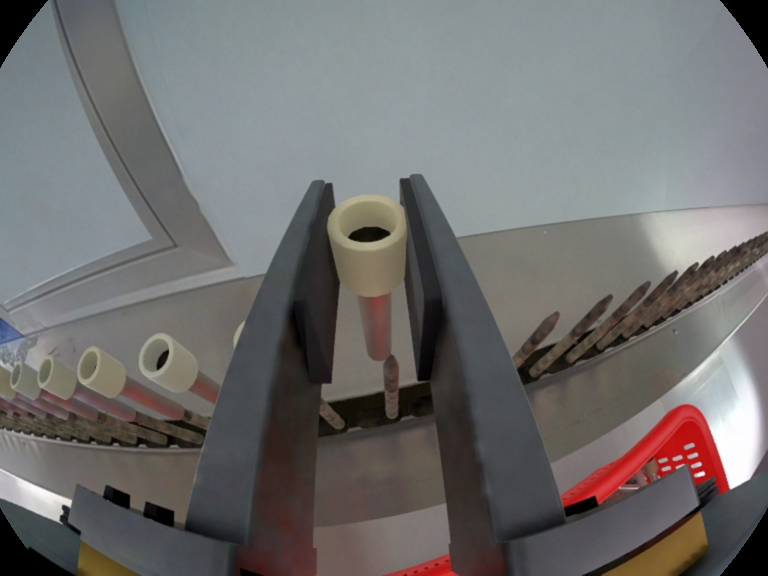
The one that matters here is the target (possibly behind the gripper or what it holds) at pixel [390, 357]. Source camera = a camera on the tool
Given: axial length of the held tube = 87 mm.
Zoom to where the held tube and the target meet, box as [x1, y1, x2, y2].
[310, 270, 410, 370]
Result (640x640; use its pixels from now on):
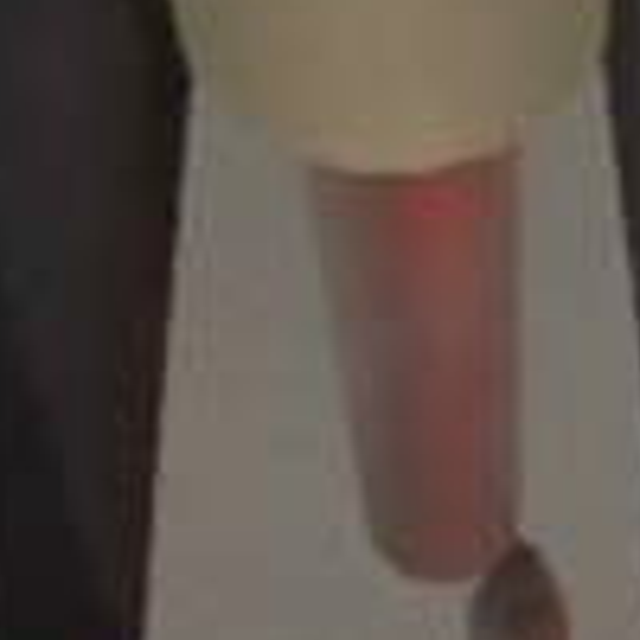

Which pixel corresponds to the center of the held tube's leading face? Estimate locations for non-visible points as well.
(443, 511)

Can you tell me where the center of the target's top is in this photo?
(517, 562)

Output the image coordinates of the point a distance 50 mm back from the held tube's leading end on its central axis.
(411, 163)

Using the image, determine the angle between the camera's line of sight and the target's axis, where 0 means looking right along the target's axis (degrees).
22°

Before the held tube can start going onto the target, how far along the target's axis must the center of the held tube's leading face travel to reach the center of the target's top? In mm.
4 mm

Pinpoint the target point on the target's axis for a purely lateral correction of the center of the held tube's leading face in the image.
(516, 541)

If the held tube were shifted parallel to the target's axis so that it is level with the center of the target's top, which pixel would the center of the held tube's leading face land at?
(445, 533)

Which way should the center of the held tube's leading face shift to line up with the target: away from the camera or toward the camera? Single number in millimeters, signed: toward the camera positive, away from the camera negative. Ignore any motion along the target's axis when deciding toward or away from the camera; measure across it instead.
3

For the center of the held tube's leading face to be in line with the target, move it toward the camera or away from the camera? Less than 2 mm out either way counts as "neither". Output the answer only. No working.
Toward

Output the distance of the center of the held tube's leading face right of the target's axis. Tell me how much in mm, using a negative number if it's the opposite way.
-5

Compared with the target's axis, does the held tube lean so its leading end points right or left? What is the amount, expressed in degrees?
0°
